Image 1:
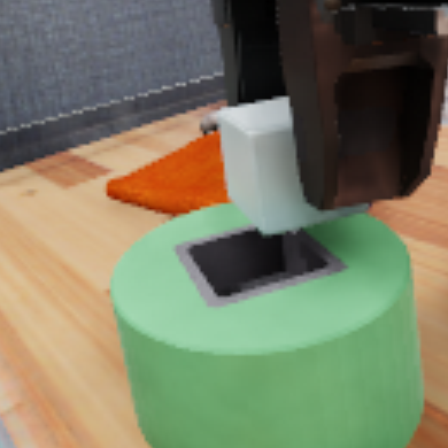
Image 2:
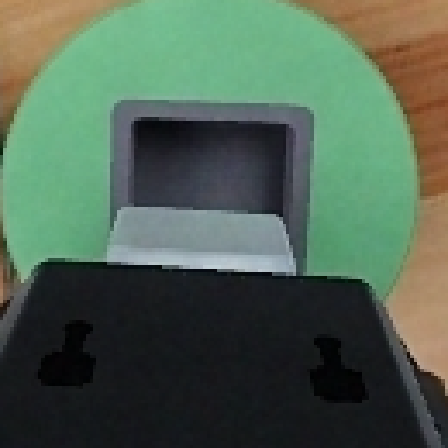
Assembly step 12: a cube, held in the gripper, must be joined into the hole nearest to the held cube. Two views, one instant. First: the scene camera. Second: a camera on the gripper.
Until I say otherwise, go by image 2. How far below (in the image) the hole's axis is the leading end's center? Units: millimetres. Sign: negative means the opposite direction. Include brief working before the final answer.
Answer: Leading end at (195, 286), hole at (210, 200)
Gap along the axis ≈ 10.6 mm
Pushed straight in, it lands at (195, 266)
Its miss has a component of 65.8 px down in the image
Scale that way ≈ 5.95 px/mm
Offset = 65.8 / 5.95 = 11.1 mm
Answer: +11.1
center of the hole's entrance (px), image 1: (252, 256)
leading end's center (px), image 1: (294, 205)
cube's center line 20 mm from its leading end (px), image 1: (284, 123)
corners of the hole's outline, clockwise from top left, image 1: (185, 247), (280, 221), (331, 266), (218, 299)
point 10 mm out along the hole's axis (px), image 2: (210, 215)
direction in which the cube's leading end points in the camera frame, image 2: [0.00, -0.31, 0.95]
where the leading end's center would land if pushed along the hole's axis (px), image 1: (299, 247)
